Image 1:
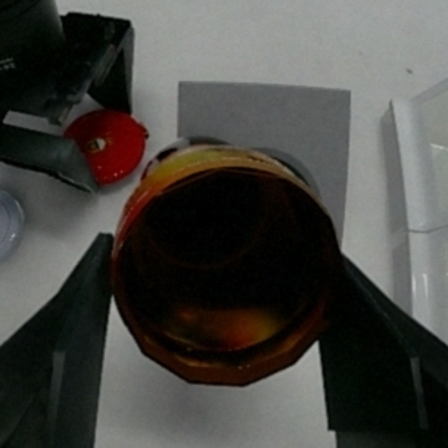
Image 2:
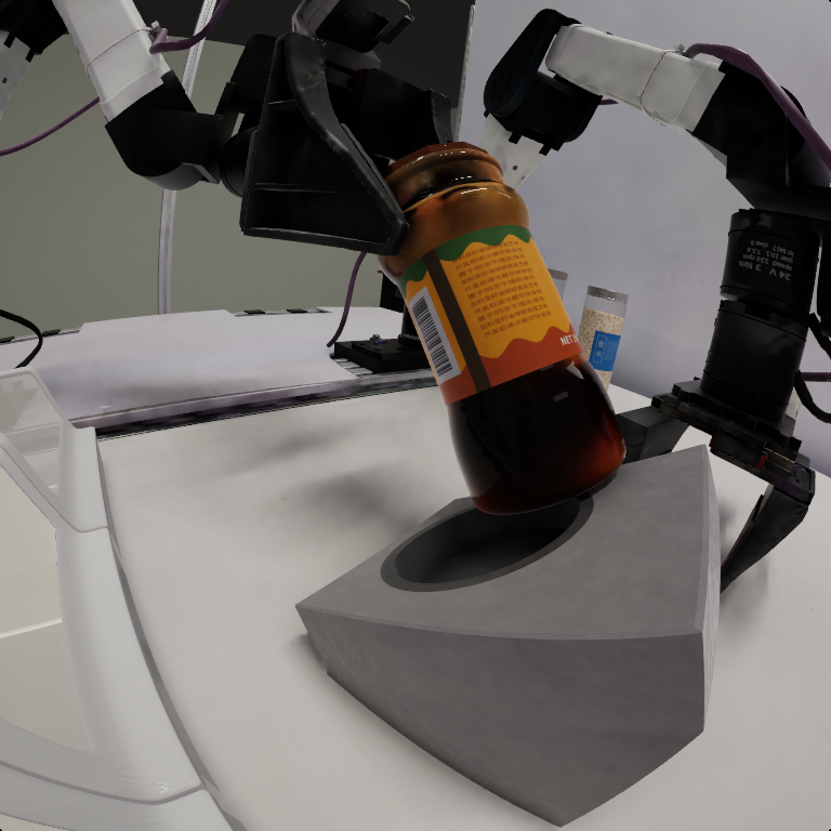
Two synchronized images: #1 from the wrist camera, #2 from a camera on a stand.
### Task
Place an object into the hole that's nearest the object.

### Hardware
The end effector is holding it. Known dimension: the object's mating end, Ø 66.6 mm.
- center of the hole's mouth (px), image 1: x=259, y=214
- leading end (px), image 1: x=198, y=193
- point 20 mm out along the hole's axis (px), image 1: x=267, y=222
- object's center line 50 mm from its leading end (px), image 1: x=205, y=212
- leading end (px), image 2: x=552, y=483
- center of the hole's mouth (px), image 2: x=484, y=531
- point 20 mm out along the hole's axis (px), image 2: x=466, y=480
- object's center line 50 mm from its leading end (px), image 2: x=510, y=367
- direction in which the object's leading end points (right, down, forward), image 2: [0.36, 0.93, -0.02]
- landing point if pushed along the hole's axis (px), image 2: x=553, y=487
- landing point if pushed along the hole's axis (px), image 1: x=197, y=192

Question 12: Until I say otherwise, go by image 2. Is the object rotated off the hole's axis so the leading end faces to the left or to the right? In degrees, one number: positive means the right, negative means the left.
+1

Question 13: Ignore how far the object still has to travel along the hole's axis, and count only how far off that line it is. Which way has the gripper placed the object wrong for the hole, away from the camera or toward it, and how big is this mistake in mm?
Away from the camera, 24.6 mm.

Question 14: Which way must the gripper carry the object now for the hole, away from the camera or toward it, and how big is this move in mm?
Toward the camera, 24.6 mm.

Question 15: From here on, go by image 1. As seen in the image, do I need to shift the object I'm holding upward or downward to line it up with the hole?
downward
